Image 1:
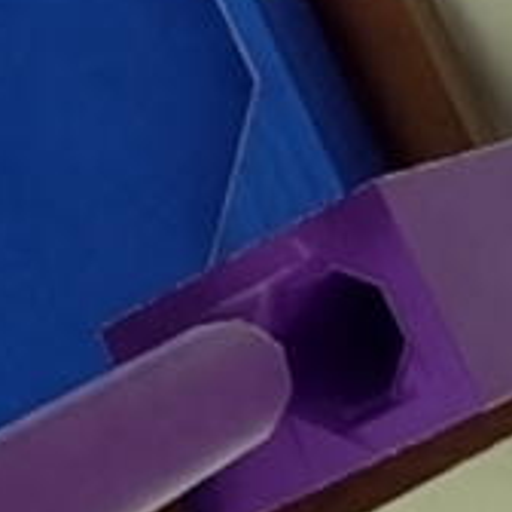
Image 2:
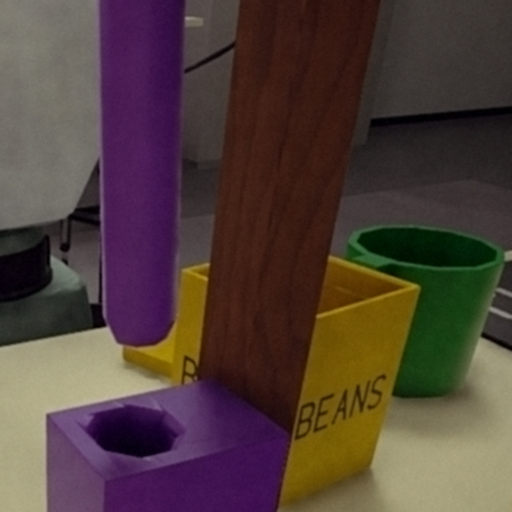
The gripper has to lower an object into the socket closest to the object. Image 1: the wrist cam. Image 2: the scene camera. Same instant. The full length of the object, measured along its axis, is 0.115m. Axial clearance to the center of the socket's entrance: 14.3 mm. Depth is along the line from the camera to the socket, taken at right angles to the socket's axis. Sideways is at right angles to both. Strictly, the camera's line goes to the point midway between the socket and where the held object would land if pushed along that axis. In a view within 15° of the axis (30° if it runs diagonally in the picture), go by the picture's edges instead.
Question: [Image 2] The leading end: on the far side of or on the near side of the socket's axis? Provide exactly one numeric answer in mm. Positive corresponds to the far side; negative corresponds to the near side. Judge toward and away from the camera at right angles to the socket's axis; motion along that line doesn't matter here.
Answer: -0.5
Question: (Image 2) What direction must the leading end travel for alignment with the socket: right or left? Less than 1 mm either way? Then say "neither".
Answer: neither
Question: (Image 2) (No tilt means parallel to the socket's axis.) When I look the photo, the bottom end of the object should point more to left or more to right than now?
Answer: left
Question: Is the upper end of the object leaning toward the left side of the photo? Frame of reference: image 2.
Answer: Yes
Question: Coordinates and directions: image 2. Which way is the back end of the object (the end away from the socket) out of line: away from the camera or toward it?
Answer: Away from the camera
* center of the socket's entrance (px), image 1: x=331, y=343
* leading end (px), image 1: x=249, y=371
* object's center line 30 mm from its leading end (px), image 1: x=53, y=485
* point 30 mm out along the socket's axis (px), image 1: x=138, y=420
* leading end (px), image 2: x=139, y=339
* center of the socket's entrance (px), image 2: x=135, y=430
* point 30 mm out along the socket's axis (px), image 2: x=150, y=218
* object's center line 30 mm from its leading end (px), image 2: x=140, y=87
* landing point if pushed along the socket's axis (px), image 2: x=133, y=431
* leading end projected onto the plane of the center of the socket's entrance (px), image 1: x=334, y=338
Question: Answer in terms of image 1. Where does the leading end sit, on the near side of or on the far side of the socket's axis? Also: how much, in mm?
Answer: near side, 0.4 mm
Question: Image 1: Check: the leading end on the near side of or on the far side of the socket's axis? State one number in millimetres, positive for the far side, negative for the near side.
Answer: -0.4
